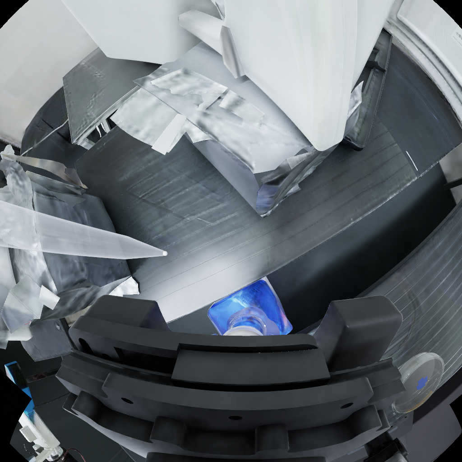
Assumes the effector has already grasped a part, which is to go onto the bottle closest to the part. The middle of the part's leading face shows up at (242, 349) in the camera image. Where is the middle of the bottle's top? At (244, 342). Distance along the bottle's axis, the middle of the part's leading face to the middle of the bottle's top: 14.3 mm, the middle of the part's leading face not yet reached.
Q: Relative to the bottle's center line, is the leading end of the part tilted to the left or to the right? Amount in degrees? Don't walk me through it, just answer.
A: 2° left

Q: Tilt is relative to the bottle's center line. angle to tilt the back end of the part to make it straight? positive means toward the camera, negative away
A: -17°
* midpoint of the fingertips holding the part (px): (241, 338)
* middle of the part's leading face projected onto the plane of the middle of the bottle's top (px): (244, 342)
